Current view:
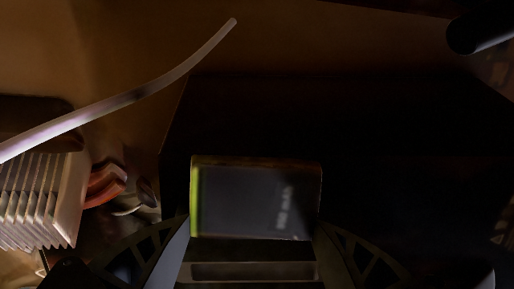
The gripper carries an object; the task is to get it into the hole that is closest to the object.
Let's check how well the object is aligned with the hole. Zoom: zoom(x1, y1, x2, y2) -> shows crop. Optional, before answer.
zoom(150, 59, 380, 289)
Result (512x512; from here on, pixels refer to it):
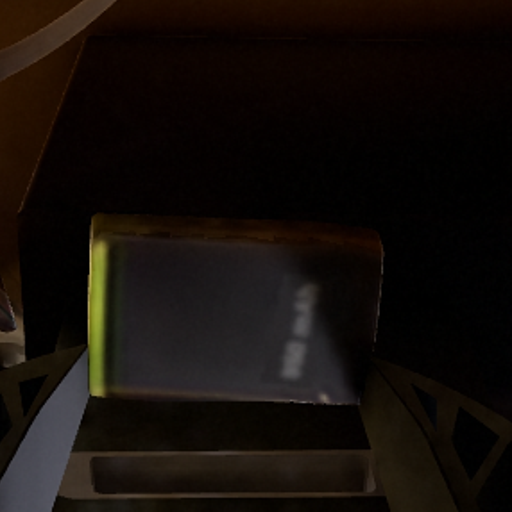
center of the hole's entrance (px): (230, 473)
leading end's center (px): (229, 396)
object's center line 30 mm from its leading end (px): (229, 265)
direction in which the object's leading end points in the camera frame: [-0.01, 0.93, 0.37]
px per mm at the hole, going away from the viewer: 3.6
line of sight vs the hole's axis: 42°
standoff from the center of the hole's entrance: 22 mm
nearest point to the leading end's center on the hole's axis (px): (229, 397)
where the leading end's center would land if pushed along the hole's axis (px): (229, 472)
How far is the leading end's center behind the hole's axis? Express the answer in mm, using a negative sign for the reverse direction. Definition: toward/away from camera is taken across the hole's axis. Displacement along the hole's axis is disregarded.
0
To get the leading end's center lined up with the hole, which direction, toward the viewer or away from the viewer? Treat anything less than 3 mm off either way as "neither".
neither
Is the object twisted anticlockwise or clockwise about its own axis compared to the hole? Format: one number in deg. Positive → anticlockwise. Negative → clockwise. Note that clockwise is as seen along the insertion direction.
-1
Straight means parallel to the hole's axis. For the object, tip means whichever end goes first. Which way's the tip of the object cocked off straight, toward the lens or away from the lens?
Toward
